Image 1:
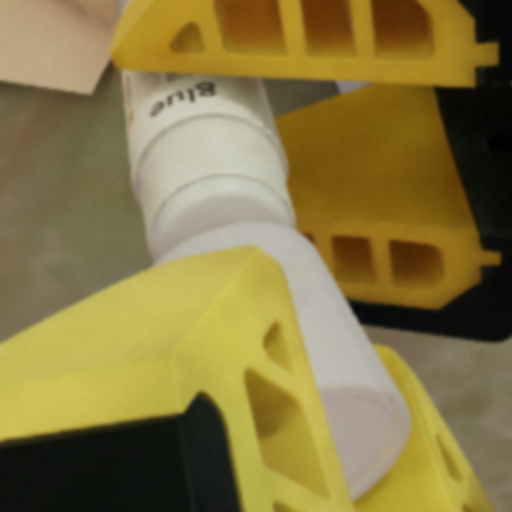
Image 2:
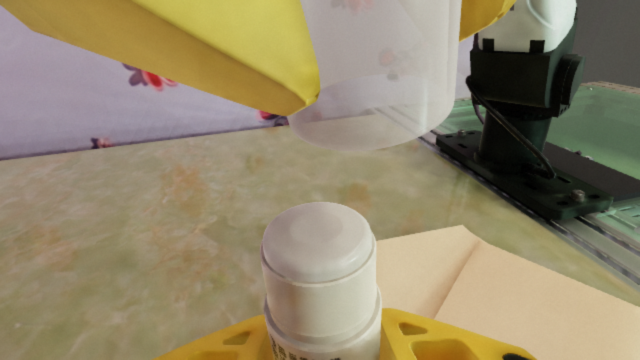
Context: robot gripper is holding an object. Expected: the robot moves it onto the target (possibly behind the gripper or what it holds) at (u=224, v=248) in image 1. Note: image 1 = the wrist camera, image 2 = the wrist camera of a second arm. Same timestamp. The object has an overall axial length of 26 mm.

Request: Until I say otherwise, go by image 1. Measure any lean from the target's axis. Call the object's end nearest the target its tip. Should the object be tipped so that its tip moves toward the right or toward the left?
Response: Its tip should move toward the right.

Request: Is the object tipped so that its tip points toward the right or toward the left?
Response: Its tip points toward the left.

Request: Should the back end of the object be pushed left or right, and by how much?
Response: Left, 11°

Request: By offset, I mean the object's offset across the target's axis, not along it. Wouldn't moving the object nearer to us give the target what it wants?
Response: No

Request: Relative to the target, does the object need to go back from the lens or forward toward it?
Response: Back from the lens, 9.1 mm.

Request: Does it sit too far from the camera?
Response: No.

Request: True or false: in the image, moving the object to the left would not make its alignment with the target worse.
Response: False

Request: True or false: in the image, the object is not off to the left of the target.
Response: False

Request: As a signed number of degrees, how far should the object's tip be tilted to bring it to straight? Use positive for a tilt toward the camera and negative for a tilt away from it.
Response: -8°
